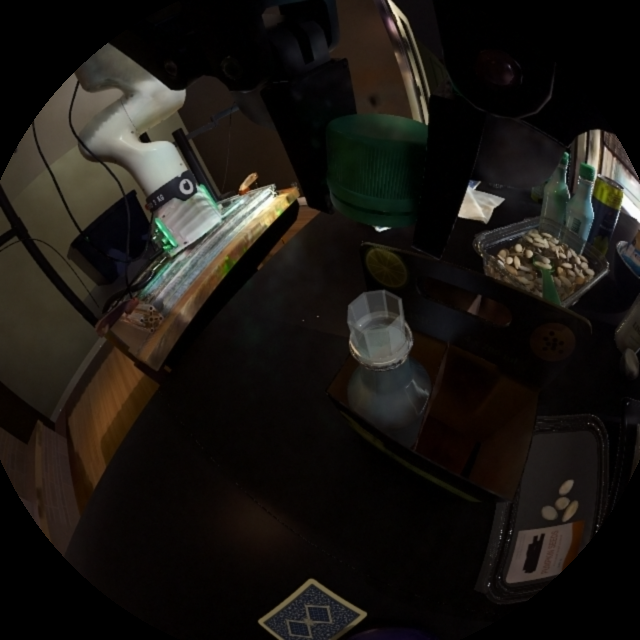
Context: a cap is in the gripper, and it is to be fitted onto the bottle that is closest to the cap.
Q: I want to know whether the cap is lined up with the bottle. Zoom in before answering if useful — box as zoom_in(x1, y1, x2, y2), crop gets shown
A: zoom_in(180, 40, 550, 410)
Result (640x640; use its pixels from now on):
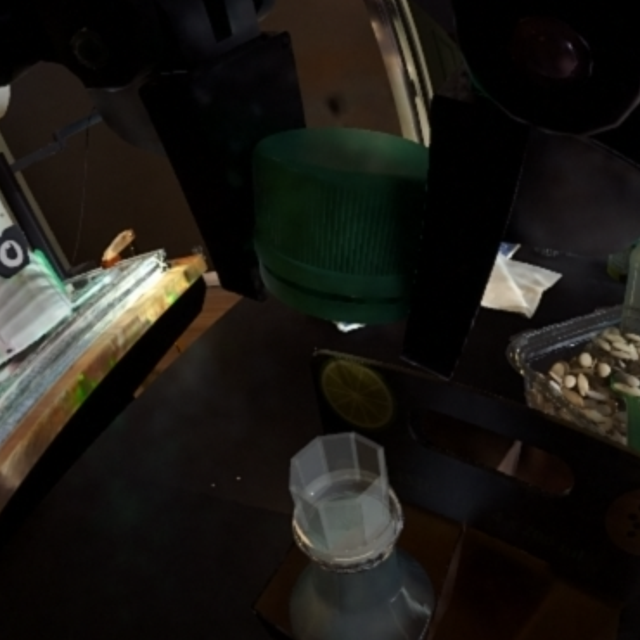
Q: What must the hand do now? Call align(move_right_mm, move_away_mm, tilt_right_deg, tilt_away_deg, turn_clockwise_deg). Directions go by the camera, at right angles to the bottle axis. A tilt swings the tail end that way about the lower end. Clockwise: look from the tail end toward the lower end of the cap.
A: align(-7.9, -1.2, -13, 12, 0)
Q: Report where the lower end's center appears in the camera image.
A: (347, 272)
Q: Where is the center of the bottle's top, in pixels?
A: (337, 467)
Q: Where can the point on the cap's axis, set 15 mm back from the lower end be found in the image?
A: (355, 175)
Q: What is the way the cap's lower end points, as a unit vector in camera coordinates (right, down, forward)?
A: [0.08, 0.48, 0.87]
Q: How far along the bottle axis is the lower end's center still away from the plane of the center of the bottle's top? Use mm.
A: 38.7 mm
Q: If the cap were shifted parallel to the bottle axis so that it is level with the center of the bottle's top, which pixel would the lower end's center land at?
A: (375, 457)
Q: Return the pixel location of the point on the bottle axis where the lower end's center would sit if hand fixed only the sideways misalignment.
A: (294, 285)
